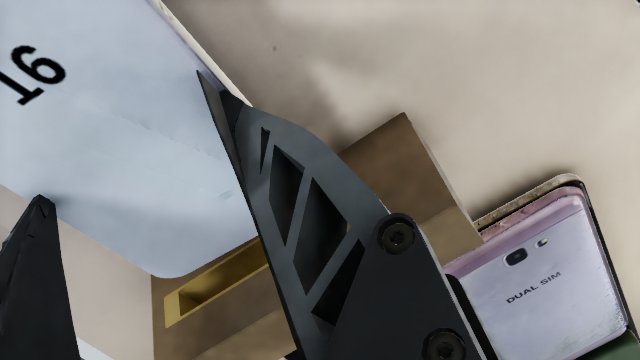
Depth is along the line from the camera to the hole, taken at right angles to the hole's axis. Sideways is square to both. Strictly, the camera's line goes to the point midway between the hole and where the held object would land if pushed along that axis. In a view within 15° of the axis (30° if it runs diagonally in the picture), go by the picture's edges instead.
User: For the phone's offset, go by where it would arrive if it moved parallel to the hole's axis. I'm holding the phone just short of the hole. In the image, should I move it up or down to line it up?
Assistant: down
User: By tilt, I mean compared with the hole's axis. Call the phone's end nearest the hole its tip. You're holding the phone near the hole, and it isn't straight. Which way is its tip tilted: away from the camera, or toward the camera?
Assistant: away
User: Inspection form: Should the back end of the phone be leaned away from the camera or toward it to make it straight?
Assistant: The back end should be leaned 7° away from the camera.
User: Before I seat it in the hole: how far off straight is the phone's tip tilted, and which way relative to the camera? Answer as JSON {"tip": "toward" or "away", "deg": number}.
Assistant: {"tip": "away", "deg": 7}
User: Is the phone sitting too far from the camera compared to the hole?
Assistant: No
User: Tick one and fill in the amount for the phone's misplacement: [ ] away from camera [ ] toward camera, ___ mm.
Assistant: Toward camera, 5.0 mm
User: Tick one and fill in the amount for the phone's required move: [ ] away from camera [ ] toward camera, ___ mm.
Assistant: Away from camera, 5.0 mm
